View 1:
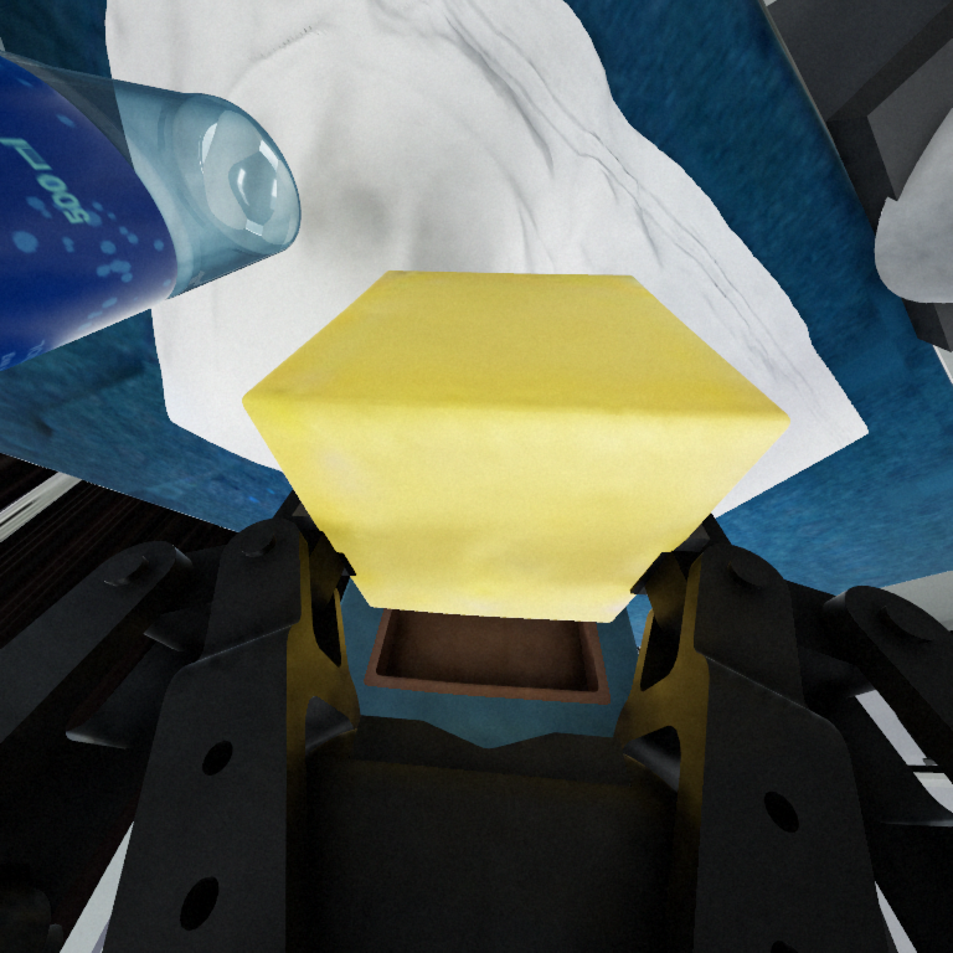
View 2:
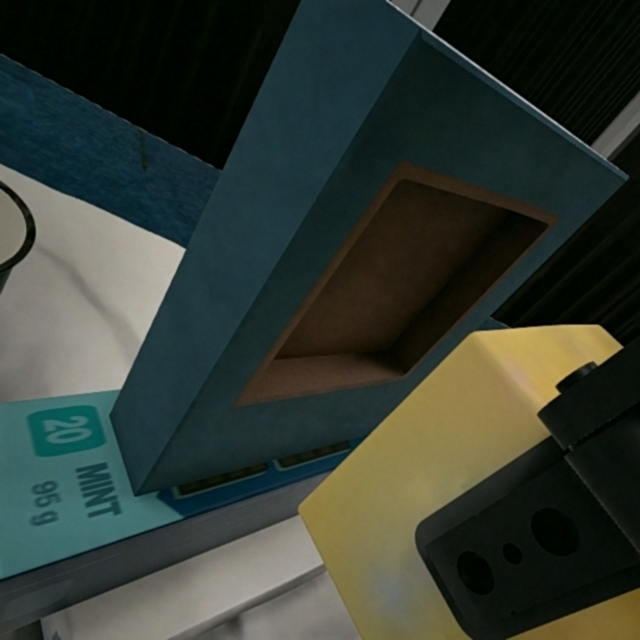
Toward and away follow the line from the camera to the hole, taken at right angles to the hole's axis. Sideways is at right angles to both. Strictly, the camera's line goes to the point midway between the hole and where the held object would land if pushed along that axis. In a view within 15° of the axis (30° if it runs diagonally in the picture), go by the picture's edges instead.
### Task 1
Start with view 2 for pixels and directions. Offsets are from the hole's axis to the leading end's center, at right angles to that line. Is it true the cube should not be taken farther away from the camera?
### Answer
Yes
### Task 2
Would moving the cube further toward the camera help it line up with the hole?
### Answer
Yes
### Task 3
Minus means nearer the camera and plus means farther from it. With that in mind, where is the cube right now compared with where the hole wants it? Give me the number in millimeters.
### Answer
+3.8 mm
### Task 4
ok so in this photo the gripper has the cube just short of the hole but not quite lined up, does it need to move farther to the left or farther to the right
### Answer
farther to the right
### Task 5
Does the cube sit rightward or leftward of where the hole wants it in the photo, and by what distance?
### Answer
Leftward, 6.5 mm
